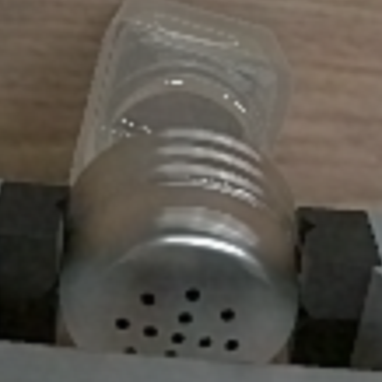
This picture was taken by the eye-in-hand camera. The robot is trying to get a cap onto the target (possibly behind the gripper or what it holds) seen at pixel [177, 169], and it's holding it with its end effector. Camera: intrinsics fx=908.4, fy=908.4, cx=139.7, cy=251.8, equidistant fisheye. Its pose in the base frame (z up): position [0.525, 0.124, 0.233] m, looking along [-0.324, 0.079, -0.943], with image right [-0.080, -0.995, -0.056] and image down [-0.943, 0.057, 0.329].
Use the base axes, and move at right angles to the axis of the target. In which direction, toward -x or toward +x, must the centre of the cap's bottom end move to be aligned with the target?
+x

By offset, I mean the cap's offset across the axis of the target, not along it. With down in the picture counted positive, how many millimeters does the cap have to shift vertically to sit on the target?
-4 mm

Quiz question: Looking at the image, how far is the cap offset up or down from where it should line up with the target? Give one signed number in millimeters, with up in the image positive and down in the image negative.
-4 mm

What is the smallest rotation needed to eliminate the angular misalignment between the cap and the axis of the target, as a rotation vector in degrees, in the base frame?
[2, 22, 0]

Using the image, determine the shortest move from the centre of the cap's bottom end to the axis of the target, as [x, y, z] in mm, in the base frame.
[3.8, 0.6, 0.0]

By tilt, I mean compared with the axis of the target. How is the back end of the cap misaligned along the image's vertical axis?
Tilted down

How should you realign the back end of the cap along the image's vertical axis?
Tilt it up
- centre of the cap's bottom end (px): (181, 223)
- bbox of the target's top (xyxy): [83, 75, 271, 259]
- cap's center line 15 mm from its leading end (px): (179, 296)
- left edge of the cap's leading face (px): (67, 221)
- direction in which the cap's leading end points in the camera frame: [0.06, -0.66, 0.75]

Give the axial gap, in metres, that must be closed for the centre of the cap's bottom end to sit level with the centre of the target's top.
Hard to tell from nearly end-on: about 0.007 to 0.022 m. A side view would settle it.
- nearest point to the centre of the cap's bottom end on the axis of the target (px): (175, 198)
